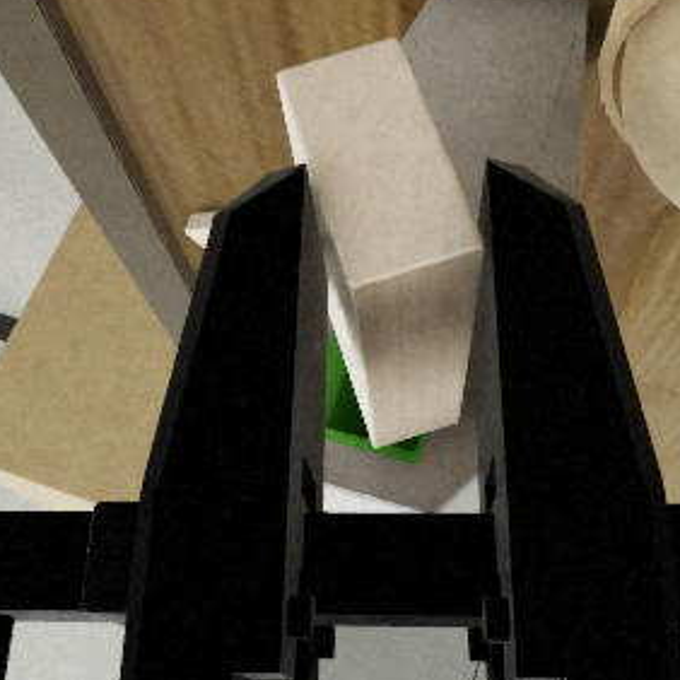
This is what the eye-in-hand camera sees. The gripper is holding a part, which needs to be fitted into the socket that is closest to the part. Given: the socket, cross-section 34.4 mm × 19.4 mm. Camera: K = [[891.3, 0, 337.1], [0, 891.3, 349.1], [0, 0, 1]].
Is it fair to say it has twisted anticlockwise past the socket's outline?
Yes
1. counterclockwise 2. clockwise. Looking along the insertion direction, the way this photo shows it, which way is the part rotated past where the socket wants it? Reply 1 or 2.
1
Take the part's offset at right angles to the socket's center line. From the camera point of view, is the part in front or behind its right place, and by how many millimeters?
In front, 3 mm
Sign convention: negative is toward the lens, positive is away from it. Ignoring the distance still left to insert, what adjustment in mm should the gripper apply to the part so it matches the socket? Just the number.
3
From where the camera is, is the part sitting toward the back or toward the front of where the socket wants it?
front
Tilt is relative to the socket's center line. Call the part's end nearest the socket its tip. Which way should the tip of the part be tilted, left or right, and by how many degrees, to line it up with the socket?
Right, 3 degrees
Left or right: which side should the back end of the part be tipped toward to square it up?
Left
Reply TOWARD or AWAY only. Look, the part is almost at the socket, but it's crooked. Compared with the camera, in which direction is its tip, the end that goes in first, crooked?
AWAY
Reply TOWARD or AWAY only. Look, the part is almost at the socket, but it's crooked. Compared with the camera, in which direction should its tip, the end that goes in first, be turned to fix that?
TOWARD
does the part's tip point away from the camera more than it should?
yes
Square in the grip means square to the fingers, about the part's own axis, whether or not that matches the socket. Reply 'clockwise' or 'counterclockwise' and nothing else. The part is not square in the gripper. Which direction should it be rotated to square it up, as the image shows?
clockwise
